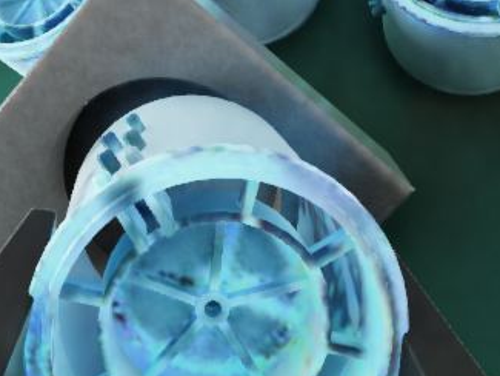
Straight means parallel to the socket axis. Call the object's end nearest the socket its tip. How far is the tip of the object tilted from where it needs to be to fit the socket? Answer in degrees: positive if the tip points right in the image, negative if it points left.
-9°
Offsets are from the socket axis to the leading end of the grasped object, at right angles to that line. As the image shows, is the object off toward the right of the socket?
Yes
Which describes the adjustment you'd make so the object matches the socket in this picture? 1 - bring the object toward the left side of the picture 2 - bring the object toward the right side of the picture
1
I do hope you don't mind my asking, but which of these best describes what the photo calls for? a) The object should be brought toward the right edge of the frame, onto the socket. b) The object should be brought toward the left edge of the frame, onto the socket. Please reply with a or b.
b
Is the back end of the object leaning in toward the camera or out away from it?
toward
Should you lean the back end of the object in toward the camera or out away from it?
away
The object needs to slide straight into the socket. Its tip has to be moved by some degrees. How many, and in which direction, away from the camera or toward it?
3 degrees, toward the camera.
